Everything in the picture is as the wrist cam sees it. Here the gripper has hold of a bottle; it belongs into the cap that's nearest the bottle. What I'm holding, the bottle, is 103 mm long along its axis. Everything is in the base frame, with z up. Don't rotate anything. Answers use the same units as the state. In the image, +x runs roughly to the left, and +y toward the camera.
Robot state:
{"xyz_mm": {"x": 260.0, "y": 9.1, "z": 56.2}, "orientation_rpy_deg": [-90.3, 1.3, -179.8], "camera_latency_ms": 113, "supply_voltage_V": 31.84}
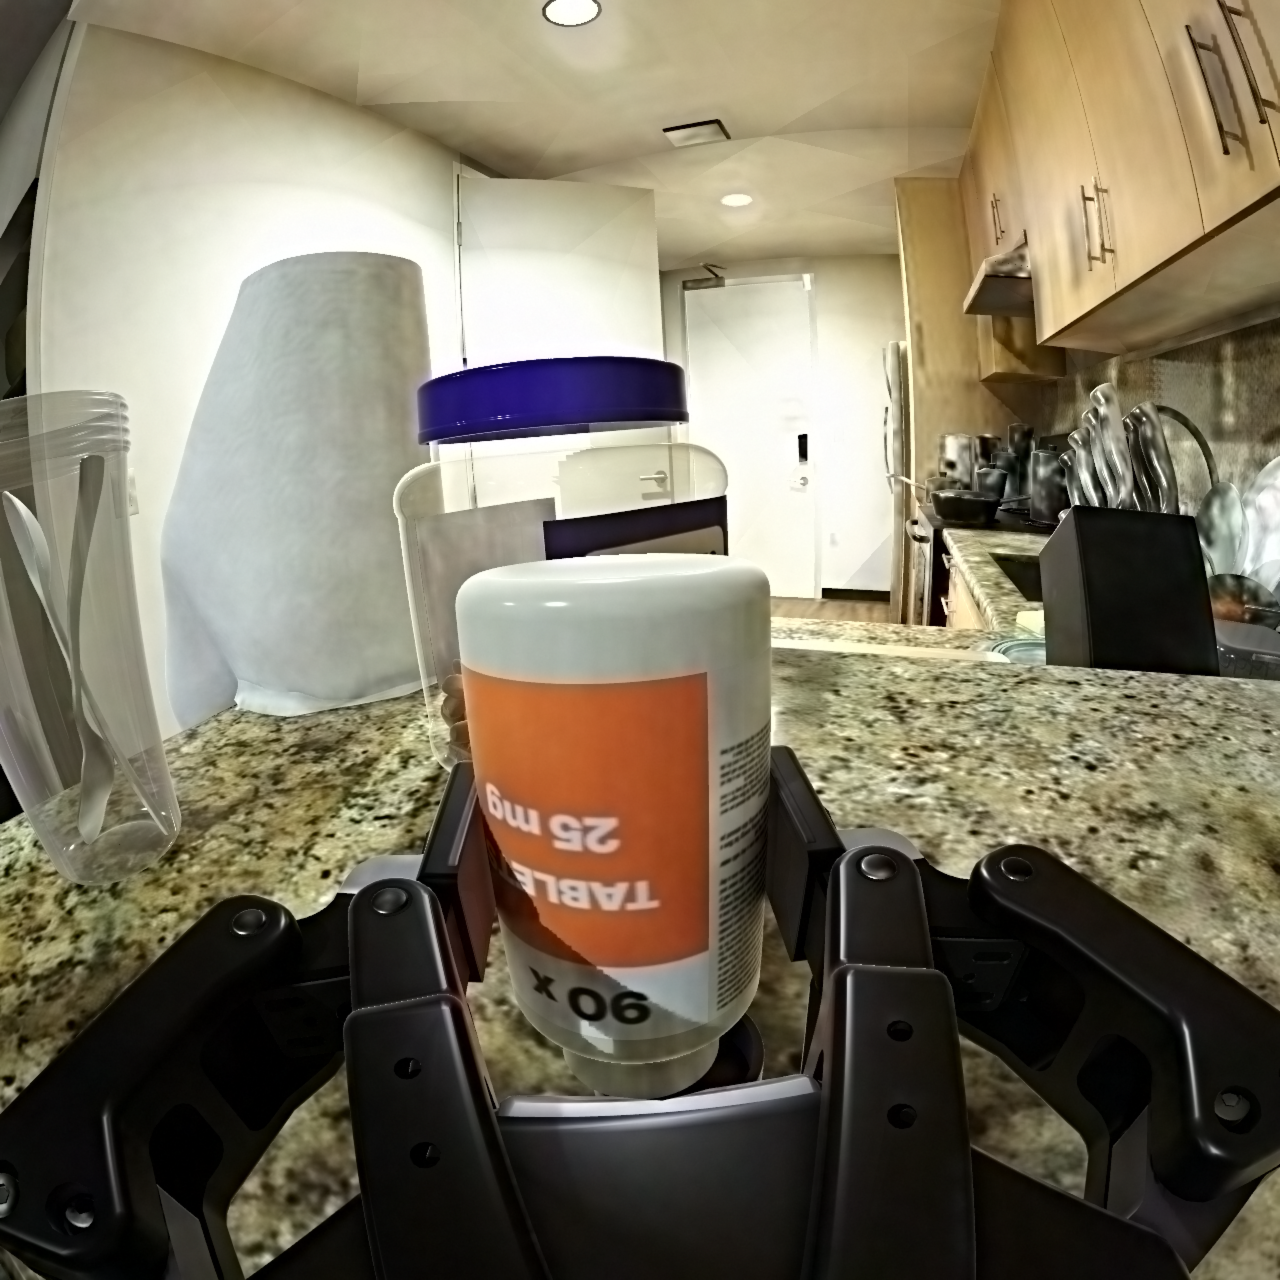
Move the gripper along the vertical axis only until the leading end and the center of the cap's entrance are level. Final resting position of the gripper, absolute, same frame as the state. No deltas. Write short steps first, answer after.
Now at {"x": 260.0, "y": 9.1, "z": 56.2}
Move by {"x": 0.0, "y": 0.0, "z": -4.2}
x: 260.0 + 0.0 = 260.0
y: 9.1 + 0.0 = 9.1
z: 56.2 - 4.2 = 52.0
=> {"x": 260.0, "y": 9.1, "z": 52.0}

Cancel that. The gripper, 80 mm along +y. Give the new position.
{"x": 260.0, "y": 89.1, "z": 56.2}

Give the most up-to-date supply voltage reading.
31.84 V
